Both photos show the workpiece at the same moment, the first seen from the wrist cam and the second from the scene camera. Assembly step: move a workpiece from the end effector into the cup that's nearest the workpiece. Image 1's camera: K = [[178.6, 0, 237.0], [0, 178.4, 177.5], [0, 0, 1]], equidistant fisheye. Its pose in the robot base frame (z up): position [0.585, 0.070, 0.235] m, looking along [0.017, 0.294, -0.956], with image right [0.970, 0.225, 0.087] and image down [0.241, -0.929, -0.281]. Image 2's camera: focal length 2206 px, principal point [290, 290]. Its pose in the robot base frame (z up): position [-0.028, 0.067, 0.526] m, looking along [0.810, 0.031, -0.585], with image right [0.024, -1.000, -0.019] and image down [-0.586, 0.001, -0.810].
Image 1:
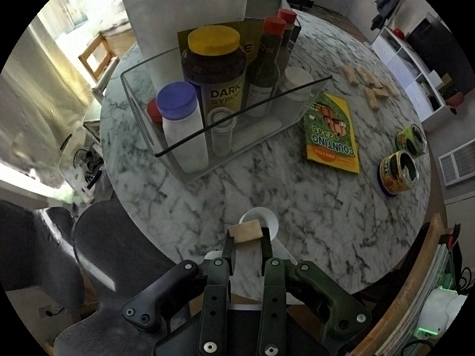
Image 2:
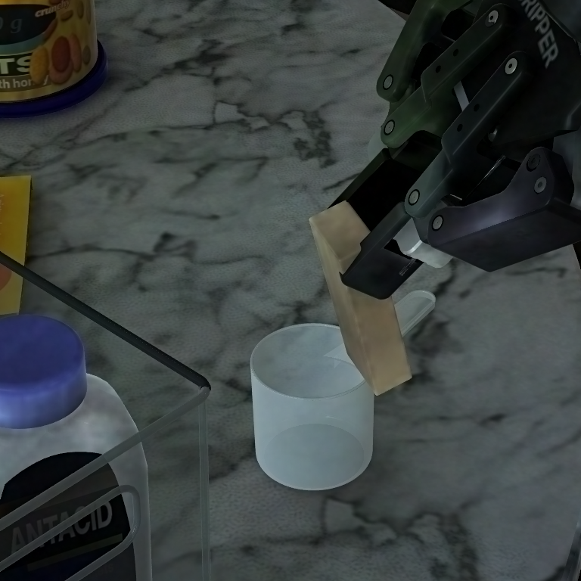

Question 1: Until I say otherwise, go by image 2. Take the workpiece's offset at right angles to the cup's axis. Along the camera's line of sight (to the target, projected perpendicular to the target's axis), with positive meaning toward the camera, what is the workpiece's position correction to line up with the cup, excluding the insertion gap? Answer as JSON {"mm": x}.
{"mm": -10}
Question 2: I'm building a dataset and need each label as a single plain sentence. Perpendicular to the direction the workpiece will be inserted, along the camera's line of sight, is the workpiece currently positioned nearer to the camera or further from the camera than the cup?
It is positioned nearer to the camera.
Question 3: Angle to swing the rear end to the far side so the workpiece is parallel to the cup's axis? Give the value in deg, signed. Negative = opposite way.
13
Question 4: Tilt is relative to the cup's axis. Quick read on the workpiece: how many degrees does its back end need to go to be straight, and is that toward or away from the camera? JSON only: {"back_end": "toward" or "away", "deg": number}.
{"back_end": "away", "deg": 13}
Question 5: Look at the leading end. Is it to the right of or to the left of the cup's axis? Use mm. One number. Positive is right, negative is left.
25
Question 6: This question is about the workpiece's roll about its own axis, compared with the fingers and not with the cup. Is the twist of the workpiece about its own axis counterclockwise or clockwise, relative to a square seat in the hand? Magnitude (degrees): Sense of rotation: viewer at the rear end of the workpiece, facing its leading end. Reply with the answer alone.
14° counterclockwise
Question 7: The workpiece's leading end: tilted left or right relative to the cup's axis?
right
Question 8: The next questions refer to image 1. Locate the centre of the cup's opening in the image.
[260, 225]
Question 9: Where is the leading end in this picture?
[248, 244]
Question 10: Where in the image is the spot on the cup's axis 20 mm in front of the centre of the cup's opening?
[264, 225]
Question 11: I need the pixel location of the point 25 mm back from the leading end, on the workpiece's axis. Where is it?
[247, 241]
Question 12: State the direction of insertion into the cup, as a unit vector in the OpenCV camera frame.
[-0.09, 0.28, 0.96]
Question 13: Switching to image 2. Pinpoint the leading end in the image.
[379, 366]
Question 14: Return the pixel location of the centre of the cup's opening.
[312, 360]
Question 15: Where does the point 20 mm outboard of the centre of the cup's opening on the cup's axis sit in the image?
[311, 317]
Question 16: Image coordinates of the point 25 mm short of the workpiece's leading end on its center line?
[368, 323]
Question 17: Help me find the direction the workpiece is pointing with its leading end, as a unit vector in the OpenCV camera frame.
[0.20, 0.65, 0.74]
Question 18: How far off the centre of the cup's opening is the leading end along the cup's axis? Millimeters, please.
5 mm
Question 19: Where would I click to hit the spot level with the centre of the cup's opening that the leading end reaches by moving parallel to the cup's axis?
[379, 376]
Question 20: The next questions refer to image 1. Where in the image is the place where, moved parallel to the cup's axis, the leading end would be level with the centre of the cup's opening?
[248, 244]
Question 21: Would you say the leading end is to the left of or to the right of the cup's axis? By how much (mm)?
15 mm left
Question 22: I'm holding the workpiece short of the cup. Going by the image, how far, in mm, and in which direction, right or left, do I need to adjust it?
15 mm, right
